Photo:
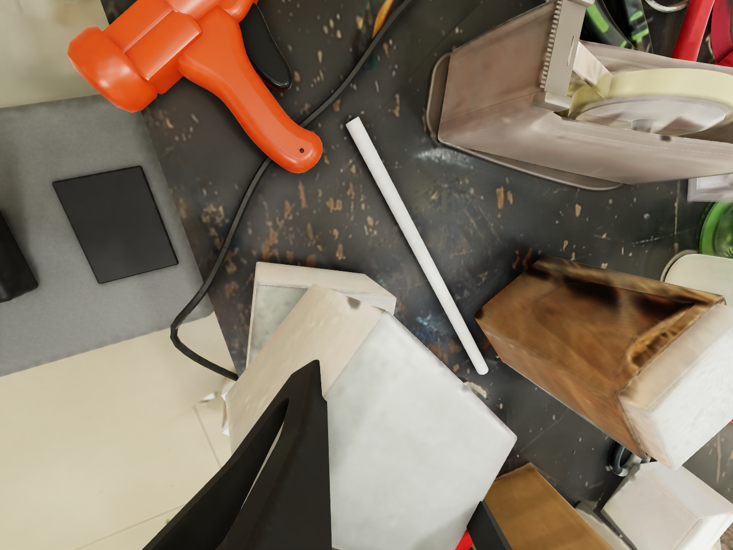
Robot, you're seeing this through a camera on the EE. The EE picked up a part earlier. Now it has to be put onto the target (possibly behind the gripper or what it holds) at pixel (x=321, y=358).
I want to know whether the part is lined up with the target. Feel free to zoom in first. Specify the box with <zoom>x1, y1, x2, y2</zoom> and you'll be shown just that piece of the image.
<zoom>110, 100, 560, 550</zoom>
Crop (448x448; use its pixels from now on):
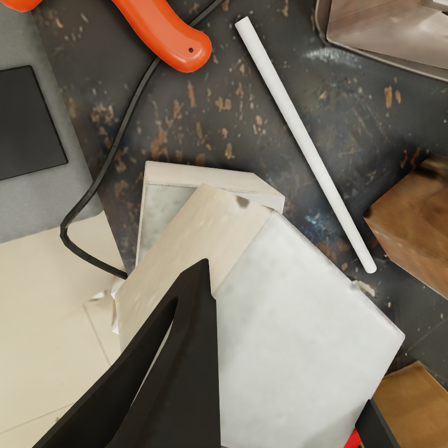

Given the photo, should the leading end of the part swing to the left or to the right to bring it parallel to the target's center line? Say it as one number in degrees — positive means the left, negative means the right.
-10

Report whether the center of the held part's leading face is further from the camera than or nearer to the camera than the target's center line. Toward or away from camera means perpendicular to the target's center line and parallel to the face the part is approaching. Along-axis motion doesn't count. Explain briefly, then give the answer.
Leading end at (218, 276), target at (210, 257)
Gap along the axis ≈ 16.2 mm
Pushed straight on, it lands at (213, 262)
Its miss has a component of 5.2 px further from the camera
Scale that way ≈ 1.52 px/mm
Offset = 5.2 / 1.52 = 3.4 mm
Answer: further

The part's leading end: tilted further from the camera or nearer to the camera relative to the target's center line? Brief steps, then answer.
Leading end at (218, 276)
50 mm back along its center line: (257, 318)
If it were straight, that would be at (241, 338)
The difference has a component of 9.2 px nearer to the camera
At about 2.0 px/mm, that's 9.2 / 2.0 = 4.6 mm
Its back end leans asin(4.6 / 50) = 5° that way, so its leading end points further from the camera
Answer: further

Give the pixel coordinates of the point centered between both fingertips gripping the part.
(274, 318)

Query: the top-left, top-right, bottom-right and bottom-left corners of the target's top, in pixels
(145, 183), (286, 195), (263, 317), (130, 323)

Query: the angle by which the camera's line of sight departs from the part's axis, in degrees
28 deg

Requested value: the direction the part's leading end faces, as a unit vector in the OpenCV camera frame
[-0.42, -0.08, 0.90]

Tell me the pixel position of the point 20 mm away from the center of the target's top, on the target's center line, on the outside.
(217, 274)

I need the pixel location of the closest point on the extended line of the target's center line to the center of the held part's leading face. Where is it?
(215, 271)

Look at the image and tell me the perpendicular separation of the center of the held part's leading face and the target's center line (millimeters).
3.5 mm
